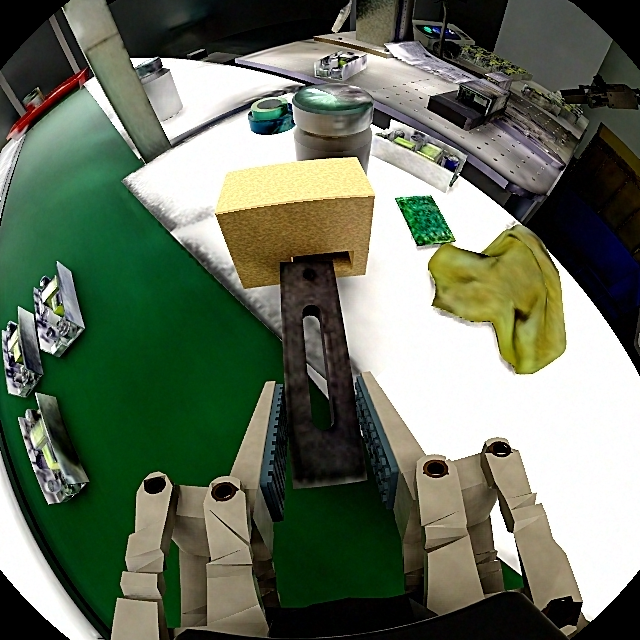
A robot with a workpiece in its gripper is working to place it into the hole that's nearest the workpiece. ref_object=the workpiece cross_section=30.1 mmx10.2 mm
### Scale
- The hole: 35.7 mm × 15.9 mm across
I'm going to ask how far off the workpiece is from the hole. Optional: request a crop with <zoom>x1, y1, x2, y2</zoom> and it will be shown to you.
<zoom>180, 200, 440, 460</zoom>
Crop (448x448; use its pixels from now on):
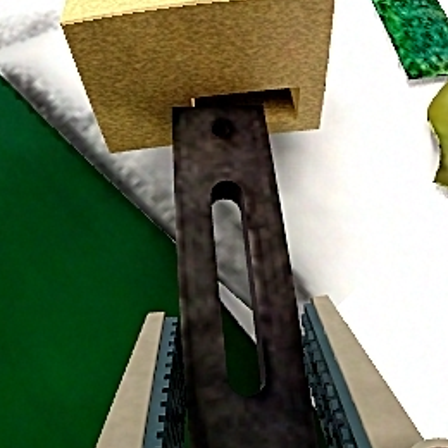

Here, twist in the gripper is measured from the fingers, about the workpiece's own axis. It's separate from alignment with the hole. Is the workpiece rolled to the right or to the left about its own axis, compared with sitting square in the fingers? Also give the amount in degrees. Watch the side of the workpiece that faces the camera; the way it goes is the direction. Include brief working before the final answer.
Across its leading end, its midline runs from (172, 117) to (261, 115)
Square in the fingers, that would run from (172, 120) to (261, 112)
So it's rolled about 6° to the right
Answer: Right, 6 degrees

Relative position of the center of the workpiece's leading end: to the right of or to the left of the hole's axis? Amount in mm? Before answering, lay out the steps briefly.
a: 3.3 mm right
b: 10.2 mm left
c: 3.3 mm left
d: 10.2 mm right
Leading end at (217, 116), hole at (246, 108)
Gap along the axis ≈ 1.6 mm
Pushed straight in, it lands at (216, 112)
Its miss has a component of 30.2 px to the left
Scale that way ≈ 2.97 px/mm
Offset = 30.2 / 2.97 = 10.2 mm
Answer: b

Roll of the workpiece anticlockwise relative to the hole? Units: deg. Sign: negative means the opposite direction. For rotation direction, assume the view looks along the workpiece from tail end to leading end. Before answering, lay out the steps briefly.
Across its leading end, its midline runs from (172, 117) to (261, 115)
Matched to the hole, that would run from (172, 121) to (261, 111)
So it's rolled about 7° clockwise
Answer: -7

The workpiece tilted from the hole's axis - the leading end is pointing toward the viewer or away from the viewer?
Toward

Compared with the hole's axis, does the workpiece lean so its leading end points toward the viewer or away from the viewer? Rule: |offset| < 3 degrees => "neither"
neither
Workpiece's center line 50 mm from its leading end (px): (231, 251)
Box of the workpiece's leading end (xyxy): [171, 104, 263, 127]
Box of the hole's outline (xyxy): [191, 87, 300, 130]
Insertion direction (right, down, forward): [-0.11, -0.84, 0.53]
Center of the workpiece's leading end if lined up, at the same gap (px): (247, 112)
